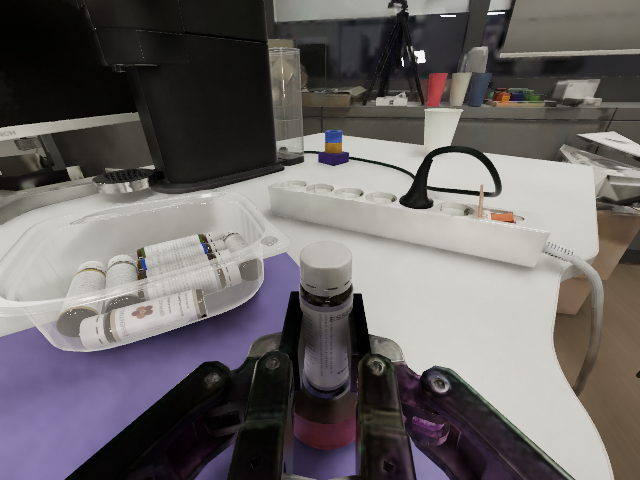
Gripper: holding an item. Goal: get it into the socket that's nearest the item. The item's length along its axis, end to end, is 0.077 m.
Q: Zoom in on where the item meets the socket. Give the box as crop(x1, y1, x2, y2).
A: crop(240, 240, 470, 470)
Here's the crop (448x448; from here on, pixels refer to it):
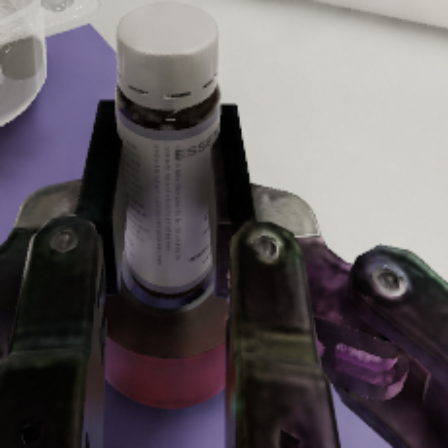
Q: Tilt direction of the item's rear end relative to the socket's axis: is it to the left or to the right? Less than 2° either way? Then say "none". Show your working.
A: Leading end at (169, 261)
50 mm back along its center line: (168, 124)
If it were straight, that would be at (171, 124)
The difference has a component of 2.9 px to the left
At about 4.35 px/mm, that's 2.9 / 4.35 = 0.7 mm
Its rear end leans asin(0.7 / 50) = 1° that way, so its leading end points to the right
So: none
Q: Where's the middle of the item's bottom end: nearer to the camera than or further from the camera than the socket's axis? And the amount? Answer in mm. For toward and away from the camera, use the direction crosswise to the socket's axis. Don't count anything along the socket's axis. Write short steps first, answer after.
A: Leading end at (169, 261), socket at (168, 260)
Gap along the axis ≈ 2.4 mm
Pushed straight in, it lands at (169, 266)
Its miss has a component of 5.7 px nearer to the camera
Scale that way ≈ 3.3 px/mm
Offset = 5.7 / 3.3 = 1.7 mm
So: 1.7 mm nearer
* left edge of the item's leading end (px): (127, 260)
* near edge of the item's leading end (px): (169, 302)
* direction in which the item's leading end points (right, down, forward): [0.02, 0.87, 0.49]
